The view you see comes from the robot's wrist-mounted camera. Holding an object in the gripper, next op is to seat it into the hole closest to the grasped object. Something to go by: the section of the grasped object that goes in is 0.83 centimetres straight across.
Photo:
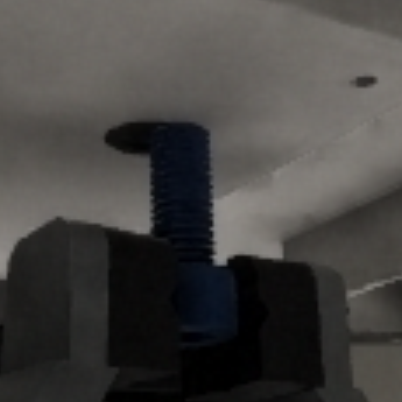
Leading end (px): (179, 131)
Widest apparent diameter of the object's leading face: 60 px
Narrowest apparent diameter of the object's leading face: 24 px
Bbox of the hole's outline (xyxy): [118, 127, 181, 150]
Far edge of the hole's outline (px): (150, 150)
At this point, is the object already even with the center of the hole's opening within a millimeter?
Yes
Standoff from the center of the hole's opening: 0.7 mm
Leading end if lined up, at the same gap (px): (150, 143)
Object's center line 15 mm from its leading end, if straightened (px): (182, 236)
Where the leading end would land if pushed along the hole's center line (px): (179, 127)
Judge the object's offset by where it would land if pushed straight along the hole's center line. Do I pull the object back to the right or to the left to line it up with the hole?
left
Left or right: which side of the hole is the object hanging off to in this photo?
right
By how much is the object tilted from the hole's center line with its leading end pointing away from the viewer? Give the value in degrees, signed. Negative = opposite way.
+1
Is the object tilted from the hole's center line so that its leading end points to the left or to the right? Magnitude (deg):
0°
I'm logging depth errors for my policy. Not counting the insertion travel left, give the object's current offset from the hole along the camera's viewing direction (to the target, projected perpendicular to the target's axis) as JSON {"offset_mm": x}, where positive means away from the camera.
{"offset_mm": -4.3}
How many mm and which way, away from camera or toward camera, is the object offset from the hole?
4.3 mm toward the camera.
